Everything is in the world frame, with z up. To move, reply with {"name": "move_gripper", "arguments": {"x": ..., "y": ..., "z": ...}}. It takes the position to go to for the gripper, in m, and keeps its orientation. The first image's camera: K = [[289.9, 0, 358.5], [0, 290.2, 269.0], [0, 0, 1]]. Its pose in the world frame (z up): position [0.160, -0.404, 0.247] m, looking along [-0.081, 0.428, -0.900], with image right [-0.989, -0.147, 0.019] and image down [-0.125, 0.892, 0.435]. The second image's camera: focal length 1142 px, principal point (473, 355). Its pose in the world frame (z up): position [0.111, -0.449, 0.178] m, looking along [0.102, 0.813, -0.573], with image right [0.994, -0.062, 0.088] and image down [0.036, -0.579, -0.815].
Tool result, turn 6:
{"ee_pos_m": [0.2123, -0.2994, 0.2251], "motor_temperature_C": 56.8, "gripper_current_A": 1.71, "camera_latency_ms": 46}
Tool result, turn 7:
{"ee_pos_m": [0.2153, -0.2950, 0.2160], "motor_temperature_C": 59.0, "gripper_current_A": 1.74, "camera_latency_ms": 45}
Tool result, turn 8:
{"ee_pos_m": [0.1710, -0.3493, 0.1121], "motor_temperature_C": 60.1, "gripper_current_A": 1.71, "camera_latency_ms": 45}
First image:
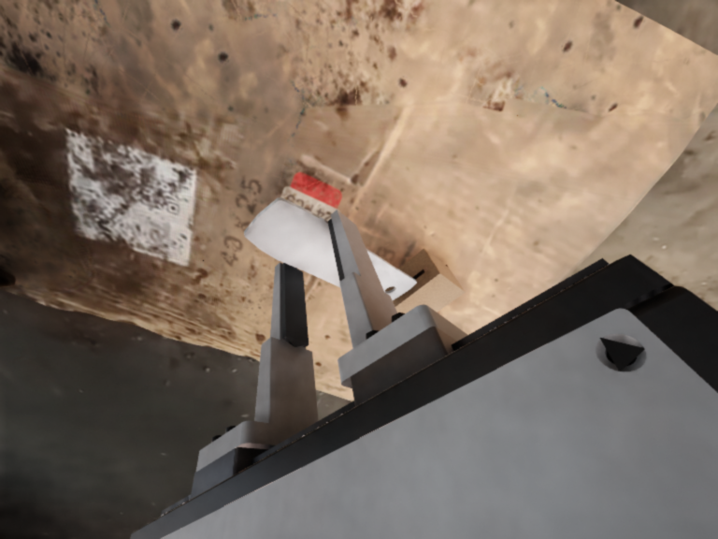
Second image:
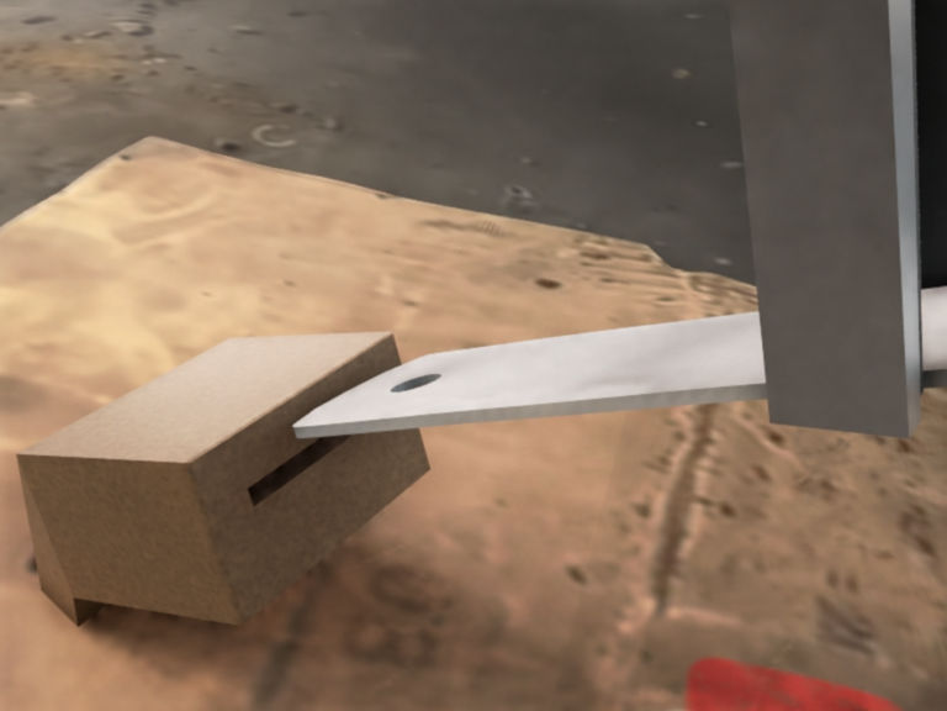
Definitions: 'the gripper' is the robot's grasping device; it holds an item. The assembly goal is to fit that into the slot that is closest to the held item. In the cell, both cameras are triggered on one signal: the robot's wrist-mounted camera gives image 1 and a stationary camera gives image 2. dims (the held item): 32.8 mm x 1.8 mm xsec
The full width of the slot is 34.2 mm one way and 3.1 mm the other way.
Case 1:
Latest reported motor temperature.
60.1 C
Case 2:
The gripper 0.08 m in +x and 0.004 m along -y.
{"name": "move_gripper", "arguments": {"x": 0.2510, "y": -0.3533, "z": 0.1121}}
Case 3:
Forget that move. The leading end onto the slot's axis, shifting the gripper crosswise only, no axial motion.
{"name": "move_gripper", "arguments": {"x": 0.1690, "y": -0.3564, "z": 0.1070}}
